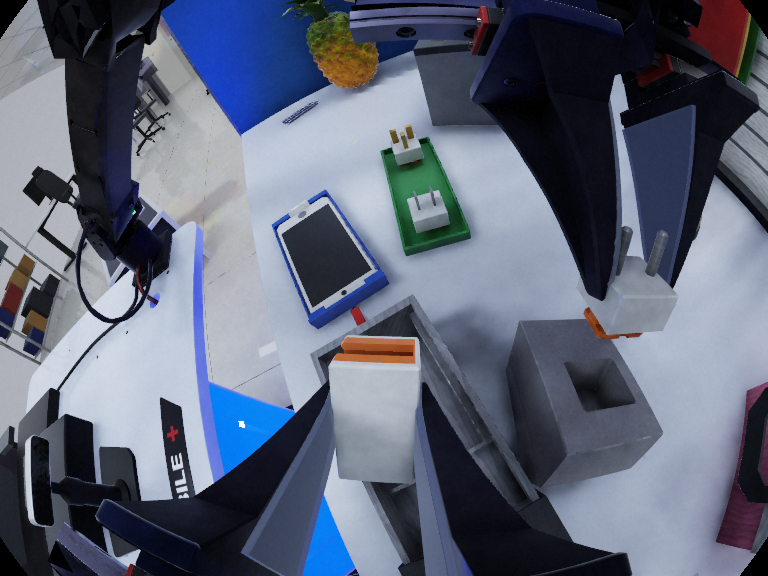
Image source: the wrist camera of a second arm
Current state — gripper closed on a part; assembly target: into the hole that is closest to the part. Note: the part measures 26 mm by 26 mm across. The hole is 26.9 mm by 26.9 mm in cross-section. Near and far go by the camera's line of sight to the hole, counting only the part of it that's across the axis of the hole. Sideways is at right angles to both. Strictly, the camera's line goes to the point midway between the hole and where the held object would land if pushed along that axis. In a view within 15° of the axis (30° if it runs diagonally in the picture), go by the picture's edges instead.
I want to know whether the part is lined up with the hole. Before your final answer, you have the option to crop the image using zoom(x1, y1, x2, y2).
zoom(458, 150, 768, 460)
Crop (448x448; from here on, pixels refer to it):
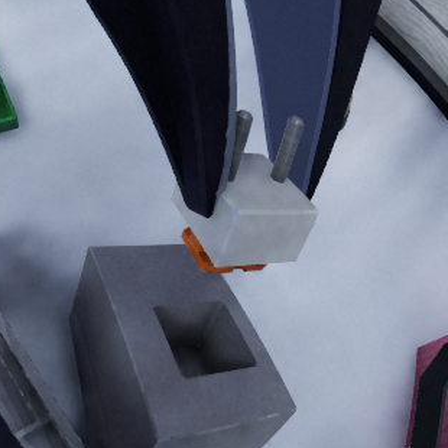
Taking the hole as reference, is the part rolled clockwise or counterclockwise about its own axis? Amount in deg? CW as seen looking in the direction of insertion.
clockwise, 1°
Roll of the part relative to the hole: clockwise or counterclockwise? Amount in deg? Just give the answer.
clockwise, 1°
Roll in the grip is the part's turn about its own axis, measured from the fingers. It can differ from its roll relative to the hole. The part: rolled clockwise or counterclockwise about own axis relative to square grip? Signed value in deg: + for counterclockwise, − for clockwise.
-2
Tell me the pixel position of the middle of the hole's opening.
x=205, y=336
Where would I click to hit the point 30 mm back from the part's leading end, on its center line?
x=265, y=140
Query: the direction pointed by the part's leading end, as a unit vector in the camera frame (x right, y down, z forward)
[0.05, 0.84, 0.55]
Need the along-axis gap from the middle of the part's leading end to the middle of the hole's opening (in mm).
30.2 mm
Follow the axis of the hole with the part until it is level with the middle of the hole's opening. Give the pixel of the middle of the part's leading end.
x=184, y=337
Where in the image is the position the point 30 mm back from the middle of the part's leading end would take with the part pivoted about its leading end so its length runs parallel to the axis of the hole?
x=263, y=139
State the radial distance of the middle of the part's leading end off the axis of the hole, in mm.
7.5 mm
